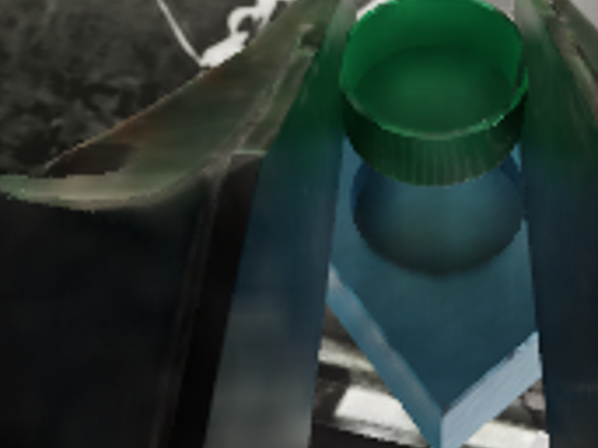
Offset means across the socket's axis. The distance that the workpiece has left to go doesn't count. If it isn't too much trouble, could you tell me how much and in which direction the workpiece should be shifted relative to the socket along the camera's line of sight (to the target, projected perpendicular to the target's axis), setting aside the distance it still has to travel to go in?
9.4 mm away from the camera
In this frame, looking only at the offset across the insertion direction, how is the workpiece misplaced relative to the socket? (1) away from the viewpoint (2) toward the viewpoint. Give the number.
2
